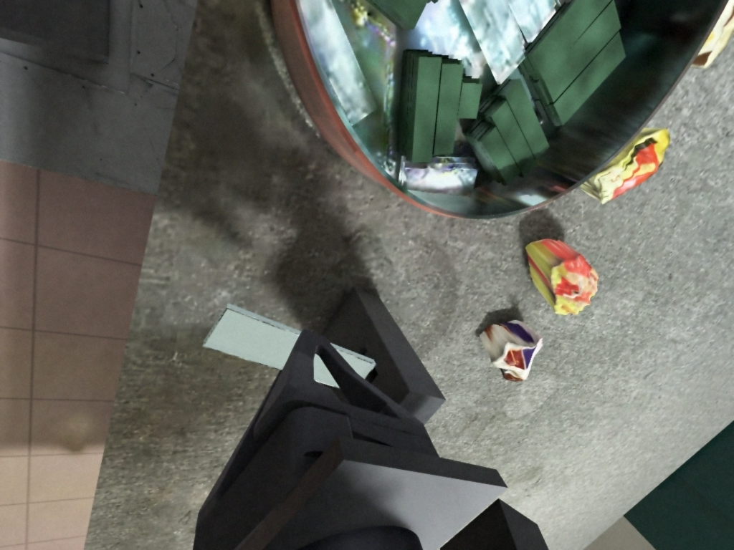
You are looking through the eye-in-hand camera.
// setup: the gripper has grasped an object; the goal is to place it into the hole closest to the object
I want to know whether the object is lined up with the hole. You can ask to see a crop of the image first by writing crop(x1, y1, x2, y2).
crop(230, 270, 420, 460)
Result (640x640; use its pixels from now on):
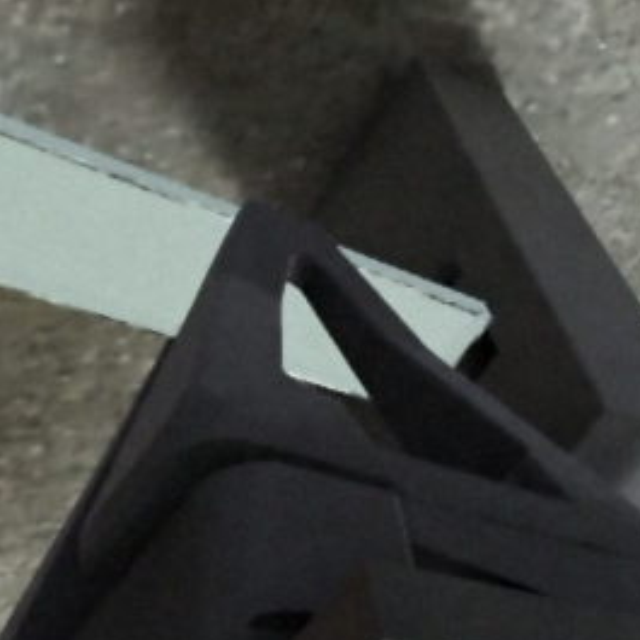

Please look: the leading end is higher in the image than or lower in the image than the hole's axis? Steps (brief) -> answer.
Leading end at (450, 358), hole at (449, 390)
Gap along the axis ≈ 1.6 mm
Pushed straight in, it lands at (457, 360)
Its miss has a component of 31.0 px toward the top of the picture
Scale that way ≈ 5.5 px/mm
Offset = 31.0 / 5.5 = 5.6 mm
Answer: Higher

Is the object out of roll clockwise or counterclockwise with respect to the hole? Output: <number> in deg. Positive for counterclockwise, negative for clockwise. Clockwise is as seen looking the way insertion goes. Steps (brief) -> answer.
Across its leading end, its midline runs from (413, 405) to (488, 310)
Matched to the hole, that would run from (412, 404) to (489, 311)
So it's rolled about 1° counterclockwise
Answer: 1

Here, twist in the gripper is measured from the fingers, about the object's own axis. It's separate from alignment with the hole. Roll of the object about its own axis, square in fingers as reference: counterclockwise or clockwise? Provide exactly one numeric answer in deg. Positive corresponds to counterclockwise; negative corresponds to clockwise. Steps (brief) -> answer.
Across its leading end, its midline runs from (413, 405) to (488, 310)
Square in the fingers, that would run from (412, 403) to (489, 312)
So it's rolled about 2° counterclockwise
Answer: 2

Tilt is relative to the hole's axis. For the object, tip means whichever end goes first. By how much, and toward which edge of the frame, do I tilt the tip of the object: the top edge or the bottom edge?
4° toward the top edge
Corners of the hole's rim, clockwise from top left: (483, 319), (498, 352), (415, 460), (403, 425)
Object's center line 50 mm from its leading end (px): (223, 279)
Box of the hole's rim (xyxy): [403, 319, 498, 460]
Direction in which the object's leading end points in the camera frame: [0.76, 0.43, 0.49]
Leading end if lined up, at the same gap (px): (442, 388)
